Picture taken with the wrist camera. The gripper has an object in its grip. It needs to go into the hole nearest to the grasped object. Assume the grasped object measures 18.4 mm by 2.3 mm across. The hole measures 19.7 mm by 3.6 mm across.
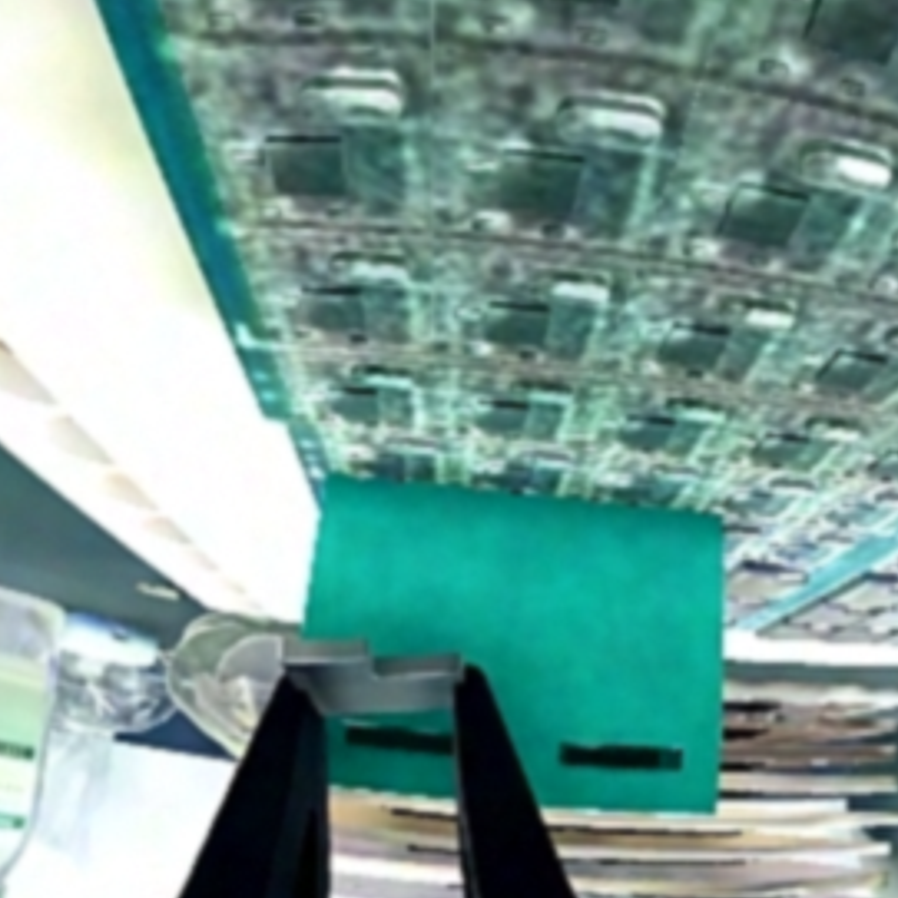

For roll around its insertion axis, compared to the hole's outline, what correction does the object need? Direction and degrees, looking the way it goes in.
Clockwise 9°
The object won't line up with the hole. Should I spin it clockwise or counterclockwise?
Spin it 9° clockwise.
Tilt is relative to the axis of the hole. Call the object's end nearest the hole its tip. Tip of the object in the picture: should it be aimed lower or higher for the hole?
higher
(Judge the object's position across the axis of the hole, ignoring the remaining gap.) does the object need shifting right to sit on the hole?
yes
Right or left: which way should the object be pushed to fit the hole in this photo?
It should be pushed to the right.
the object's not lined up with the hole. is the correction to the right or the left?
to the right
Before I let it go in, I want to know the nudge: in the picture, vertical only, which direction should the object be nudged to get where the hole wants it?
Down
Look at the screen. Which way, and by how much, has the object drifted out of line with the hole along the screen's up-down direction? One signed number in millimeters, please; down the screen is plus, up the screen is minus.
-3.2 mm
